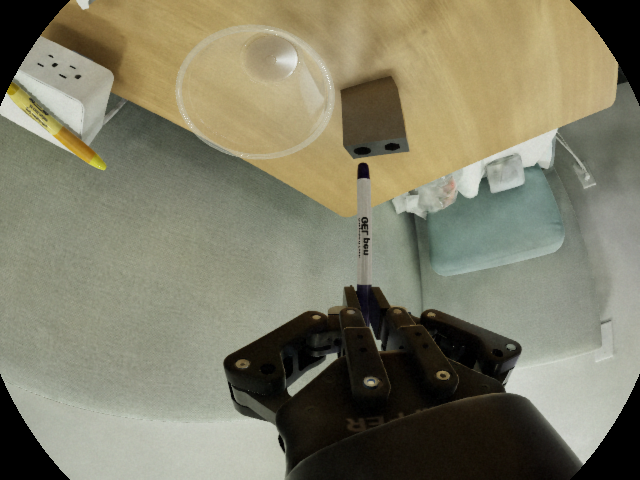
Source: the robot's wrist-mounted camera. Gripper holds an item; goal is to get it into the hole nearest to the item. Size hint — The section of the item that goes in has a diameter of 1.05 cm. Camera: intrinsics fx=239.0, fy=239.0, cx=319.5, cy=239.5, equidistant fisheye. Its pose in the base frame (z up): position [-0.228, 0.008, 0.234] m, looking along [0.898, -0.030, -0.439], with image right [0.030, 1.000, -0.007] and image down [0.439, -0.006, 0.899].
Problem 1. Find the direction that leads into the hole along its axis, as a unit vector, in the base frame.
[-0.35, 0.01, -0.94]

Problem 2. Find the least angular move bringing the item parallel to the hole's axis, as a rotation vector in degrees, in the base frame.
[-1, 0, 0]

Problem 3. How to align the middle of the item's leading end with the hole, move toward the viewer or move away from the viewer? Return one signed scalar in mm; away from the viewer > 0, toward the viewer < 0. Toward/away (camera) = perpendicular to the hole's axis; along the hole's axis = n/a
3.0

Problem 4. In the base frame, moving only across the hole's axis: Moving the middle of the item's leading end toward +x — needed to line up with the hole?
Yes

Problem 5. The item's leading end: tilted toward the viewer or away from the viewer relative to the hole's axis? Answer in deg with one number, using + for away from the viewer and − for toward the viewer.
0

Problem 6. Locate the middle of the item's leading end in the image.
x=362, y=163

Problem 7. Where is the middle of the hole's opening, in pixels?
x=362, y=151

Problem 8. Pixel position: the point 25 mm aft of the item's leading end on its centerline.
x=363, y=193

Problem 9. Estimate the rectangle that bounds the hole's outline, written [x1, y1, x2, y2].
[353, 147, 371, 154]

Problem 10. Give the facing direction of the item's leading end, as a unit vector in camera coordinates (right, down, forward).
[0.02, -0.99, 0.11]

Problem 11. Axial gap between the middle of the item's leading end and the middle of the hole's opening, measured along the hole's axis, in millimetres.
12.2 mm

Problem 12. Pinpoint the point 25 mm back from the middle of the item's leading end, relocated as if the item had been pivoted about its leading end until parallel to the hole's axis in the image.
x=364, y=194

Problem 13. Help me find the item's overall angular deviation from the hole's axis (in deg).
1
